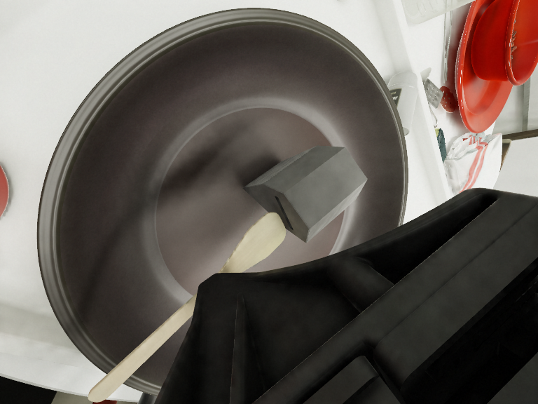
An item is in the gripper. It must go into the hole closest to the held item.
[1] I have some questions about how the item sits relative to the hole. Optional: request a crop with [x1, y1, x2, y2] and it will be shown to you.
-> [150, 180, 320, 350]
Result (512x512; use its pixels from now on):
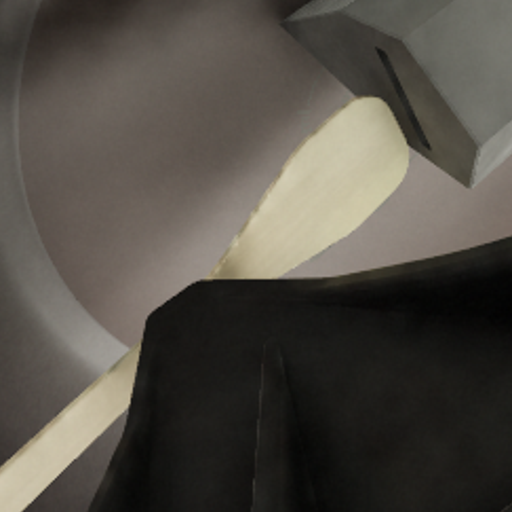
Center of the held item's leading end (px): (396, 124)
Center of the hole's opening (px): (404, 101)
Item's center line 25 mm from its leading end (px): (320, 196)
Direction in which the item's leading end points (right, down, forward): [0.71, -0.60, 0.37]
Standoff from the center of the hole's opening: 0.22 cm
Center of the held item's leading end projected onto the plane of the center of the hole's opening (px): (403, 118)
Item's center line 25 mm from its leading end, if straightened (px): (313, 191)

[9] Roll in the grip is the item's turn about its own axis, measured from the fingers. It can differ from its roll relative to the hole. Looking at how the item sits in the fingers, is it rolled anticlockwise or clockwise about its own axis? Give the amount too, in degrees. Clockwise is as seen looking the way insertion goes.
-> Clockwise, 6 degrees

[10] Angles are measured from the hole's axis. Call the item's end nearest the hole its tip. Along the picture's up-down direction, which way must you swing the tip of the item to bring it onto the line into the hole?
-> Downward

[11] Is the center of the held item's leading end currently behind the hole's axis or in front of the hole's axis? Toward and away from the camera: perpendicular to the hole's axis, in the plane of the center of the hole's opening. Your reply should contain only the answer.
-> Behind

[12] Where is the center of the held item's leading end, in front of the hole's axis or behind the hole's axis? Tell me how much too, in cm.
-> Behind, 0.97 cm

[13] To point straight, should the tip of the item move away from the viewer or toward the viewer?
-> toward

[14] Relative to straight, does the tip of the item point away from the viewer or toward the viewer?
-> away

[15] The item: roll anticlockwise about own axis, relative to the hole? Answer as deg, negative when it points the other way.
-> 1
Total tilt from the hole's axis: 7 degrees
